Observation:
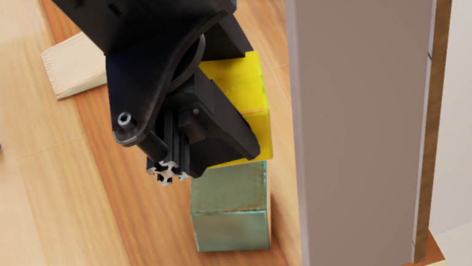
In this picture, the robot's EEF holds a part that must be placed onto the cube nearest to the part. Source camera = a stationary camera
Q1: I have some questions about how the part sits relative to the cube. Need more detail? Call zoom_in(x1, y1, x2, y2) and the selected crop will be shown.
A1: zoom_in(150, 20, 360, 230)
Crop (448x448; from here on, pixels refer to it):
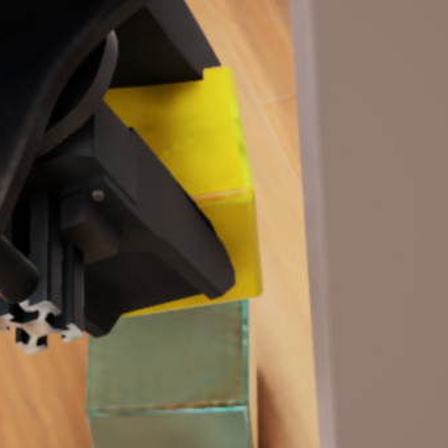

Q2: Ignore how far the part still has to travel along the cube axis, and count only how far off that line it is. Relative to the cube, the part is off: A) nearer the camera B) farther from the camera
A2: B

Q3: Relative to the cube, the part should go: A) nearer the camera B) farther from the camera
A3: A

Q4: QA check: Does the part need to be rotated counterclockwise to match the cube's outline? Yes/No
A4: No

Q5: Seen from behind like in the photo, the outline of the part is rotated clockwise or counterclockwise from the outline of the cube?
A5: counterclockwise

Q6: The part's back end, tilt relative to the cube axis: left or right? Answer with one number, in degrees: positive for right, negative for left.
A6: -0.1
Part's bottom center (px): [170, 245]
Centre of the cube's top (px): [167, 339]
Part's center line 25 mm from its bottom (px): [157, 154]
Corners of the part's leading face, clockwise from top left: [79, 193], [241, 169], [265, 299], [96, 325]
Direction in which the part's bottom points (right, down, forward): [0.08, 0.60, 0.79]
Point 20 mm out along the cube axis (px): [157, 274]
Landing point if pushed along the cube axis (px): [181, 326]
